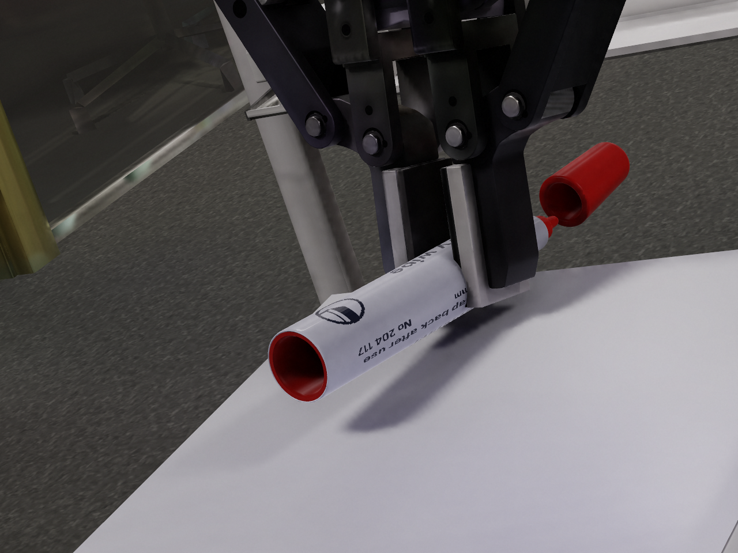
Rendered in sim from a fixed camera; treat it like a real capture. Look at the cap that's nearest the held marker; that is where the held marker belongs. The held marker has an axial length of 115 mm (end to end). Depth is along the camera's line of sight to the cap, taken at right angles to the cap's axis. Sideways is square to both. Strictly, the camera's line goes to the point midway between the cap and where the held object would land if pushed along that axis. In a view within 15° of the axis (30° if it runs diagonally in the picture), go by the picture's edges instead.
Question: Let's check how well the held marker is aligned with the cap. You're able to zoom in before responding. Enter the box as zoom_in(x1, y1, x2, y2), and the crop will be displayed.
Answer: zoom_in(530, 180, 630, 280)
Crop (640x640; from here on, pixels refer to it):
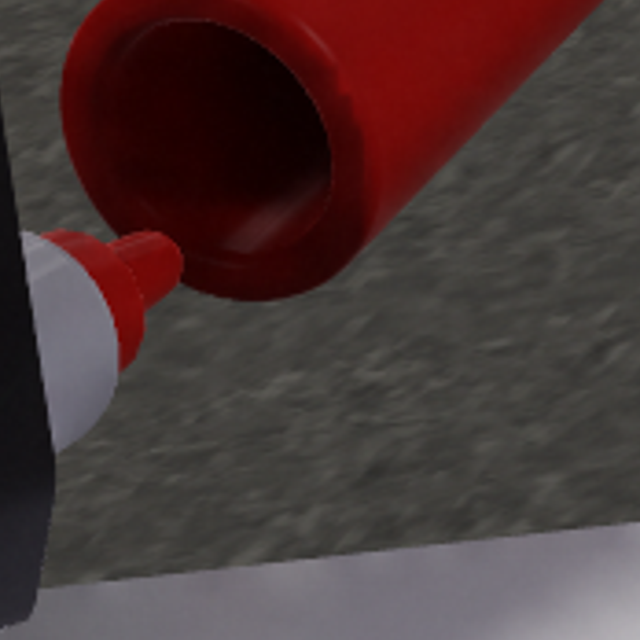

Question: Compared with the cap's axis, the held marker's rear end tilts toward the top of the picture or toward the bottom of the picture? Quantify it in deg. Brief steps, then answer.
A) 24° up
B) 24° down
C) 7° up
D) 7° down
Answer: Leading end at (178, 247)
10 mm back along its center line: (55, 318)
If it were straight, that would be at (65, 345)
The difference has a component of 27.4 px toward the top of the picture
At about 23.12 px/mm, that's 27.4 / 23.12 = 1.2 mm
Its rear end leans asin(1.2 / 10) = 7° that way, so its leading end points toward the bottom of the picture
Answer: C

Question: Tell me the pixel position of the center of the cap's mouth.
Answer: (210, 145)

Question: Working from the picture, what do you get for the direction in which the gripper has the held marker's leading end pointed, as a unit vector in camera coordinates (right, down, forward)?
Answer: [0.61, -0.33, 0.72]

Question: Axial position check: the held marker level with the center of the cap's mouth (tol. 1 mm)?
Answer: no

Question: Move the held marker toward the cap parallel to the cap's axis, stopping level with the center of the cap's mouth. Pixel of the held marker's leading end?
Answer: (236, 197)

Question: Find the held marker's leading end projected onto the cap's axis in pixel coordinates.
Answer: (152, 194)
